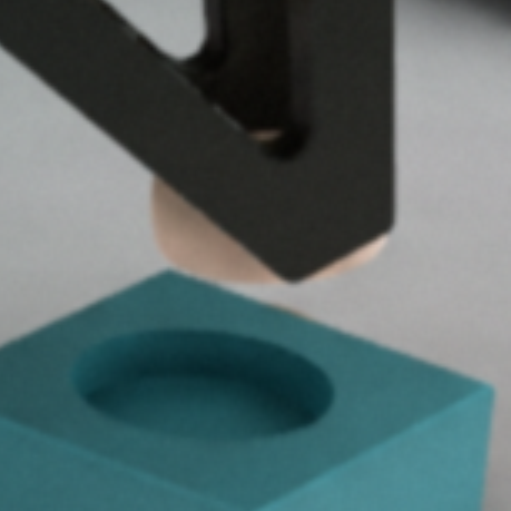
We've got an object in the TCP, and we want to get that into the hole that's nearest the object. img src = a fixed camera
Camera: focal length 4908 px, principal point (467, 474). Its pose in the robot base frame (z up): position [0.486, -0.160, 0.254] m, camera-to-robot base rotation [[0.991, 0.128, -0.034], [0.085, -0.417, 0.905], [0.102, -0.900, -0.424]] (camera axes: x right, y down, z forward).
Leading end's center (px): (271, 248)
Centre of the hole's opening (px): (202, 383)
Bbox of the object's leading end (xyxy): [155, 209, 386, 289]
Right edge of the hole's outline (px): (334, 395)
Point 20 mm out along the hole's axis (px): (216, 221)
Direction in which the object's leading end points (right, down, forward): [0.01, 0.92, 0.39]
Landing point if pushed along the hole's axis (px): (259, 381)
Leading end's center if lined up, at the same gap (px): (214, 249)

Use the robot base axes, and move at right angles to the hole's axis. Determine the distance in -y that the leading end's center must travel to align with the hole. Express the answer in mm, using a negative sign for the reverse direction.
2

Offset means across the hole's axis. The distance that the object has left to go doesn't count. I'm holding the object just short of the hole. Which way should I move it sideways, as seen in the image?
Left.

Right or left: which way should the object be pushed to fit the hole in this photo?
It should be pushed to the left.

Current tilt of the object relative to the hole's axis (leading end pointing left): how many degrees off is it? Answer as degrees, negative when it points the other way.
-6.4

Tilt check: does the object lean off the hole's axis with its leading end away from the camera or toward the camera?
Toward

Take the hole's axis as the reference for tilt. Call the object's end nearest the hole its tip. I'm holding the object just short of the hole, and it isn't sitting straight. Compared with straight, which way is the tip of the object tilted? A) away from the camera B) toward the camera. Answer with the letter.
B

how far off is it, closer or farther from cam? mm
farther, 2 mm

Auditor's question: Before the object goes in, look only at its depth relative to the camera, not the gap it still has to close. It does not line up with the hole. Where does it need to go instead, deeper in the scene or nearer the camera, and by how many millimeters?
Nearer the camera, 2 mm

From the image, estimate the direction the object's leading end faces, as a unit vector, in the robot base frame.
[0.11, -0.03, -0.99]

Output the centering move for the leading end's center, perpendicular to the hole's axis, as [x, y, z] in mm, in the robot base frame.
[-6.2, -2.4, 0.0]
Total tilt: 6.8°
